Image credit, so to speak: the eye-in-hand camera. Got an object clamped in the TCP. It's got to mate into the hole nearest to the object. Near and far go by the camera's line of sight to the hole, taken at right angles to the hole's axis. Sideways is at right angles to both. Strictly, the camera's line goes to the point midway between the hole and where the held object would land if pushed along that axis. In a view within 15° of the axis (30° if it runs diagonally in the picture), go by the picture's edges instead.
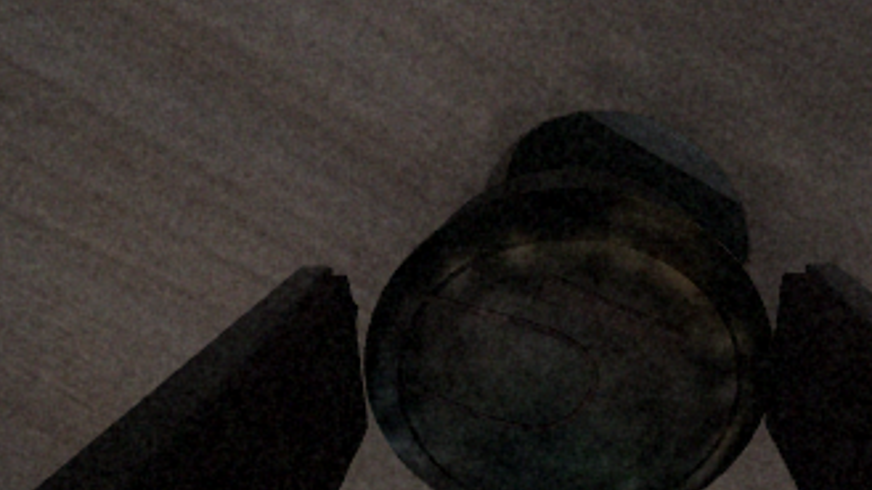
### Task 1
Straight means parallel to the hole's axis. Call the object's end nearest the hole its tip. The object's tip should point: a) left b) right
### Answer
b
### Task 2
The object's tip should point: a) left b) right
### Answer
b
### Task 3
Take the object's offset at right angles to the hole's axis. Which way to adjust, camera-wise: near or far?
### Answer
Far.
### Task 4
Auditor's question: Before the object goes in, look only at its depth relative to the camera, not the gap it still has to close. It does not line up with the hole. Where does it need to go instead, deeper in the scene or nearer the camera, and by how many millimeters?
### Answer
Deeper in the scene, 2.8 mm
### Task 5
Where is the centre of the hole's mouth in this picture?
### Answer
[608, 256]
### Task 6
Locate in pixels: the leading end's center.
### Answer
[570, 325]
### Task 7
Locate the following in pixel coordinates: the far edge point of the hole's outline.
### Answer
[558, 359]
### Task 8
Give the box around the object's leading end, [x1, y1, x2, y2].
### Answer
[409, 167, 729, 447]
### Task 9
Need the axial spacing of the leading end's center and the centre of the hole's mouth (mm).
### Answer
27.5 mm
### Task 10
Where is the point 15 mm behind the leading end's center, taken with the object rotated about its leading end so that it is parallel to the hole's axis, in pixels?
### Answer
[541, 386]
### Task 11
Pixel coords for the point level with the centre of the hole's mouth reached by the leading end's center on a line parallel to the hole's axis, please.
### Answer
[611, 240]
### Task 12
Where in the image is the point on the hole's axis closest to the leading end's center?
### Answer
[567, 342]
